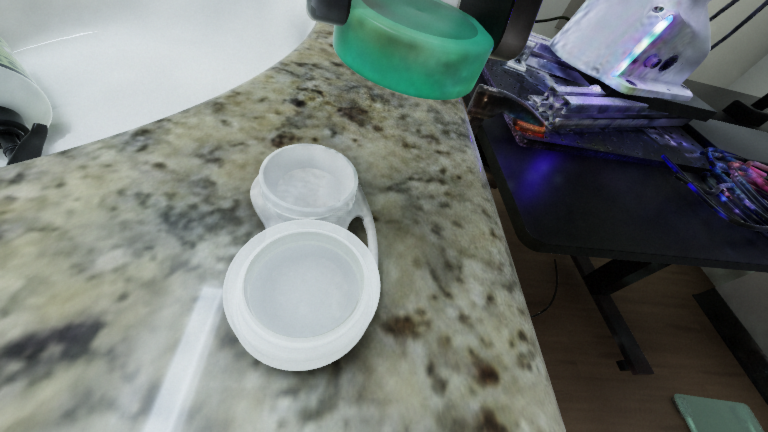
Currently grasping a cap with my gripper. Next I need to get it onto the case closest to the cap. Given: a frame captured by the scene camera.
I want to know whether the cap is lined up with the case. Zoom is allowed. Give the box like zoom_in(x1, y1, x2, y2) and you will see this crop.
zoom_in(130, 0, 520, 390)
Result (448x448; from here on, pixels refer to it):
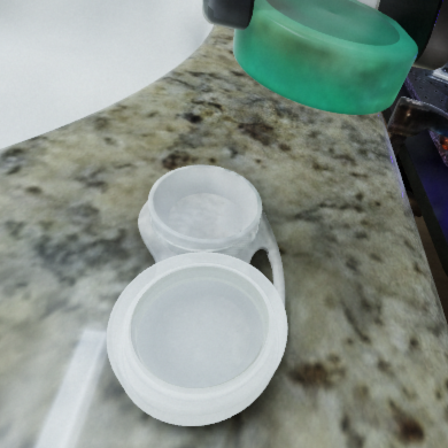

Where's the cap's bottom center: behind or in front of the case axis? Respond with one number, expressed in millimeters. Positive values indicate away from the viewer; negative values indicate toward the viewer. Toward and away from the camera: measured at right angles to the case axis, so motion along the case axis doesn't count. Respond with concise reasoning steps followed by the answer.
Bottom at (316,69), case at (207,199)
Gap along the axis ≈ 33.0 mm
Pushed straight on, it lands at (281,199)
Its miss has a component of 13.6 px away from the viewer
Scale that way ≈ 2.75 px/mm
Offset = 13.6 / 2.75 = 4.9 mm
Answer: 4.9

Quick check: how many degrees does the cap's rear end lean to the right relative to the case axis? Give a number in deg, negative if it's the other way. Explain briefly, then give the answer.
Bottom at (316,69)
10 mm back along its center line: (335,6)
If it were straight, that would be at (333,5)
The difference has a component of 1.4 px to the right
At about 6.13 px/mm, that's 1.4 / 6.13 = 0.2 mm
Its rear end leans asin(0.2 / 10) = 1° that way, so its bottom points to the left
Answer: 1

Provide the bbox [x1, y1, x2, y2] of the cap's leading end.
[232, 32, 393, 116]

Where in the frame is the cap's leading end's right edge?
(393,90)
